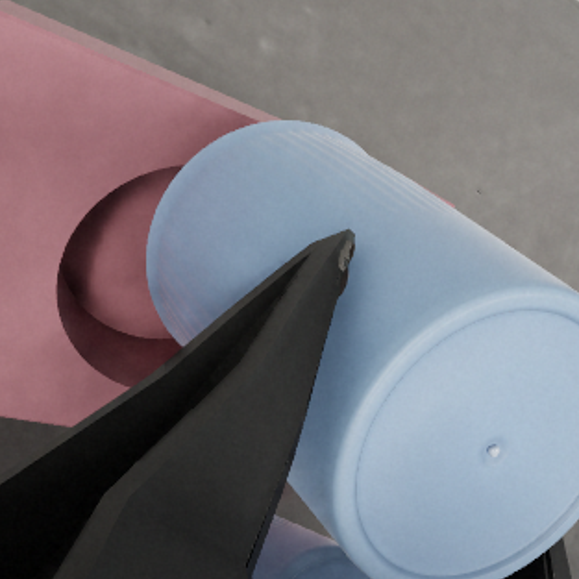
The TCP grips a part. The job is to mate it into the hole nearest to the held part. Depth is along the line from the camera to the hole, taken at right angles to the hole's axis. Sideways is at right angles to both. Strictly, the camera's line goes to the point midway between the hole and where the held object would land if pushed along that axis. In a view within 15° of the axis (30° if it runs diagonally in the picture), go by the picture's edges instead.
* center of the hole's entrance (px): (191, 287)
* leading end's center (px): (279, 254)
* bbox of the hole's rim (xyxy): [56, 165, 310, 394]
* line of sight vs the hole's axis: 29°
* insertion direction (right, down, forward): [-0.32, -0.39, 0.87]
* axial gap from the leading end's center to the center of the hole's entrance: 16.2 mm
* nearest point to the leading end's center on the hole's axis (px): (200, 310)
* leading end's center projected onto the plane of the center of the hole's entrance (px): (265, 235)
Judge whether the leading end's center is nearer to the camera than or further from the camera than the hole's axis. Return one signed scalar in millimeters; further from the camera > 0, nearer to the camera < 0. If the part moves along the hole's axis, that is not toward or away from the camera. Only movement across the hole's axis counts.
-3.2
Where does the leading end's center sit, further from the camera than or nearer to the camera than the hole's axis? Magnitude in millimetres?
nearer, 3.2 mm
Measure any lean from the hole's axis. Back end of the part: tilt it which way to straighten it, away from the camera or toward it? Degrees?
Away from the camera, 5°
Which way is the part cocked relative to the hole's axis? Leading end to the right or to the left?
left
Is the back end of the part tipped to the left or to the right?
right
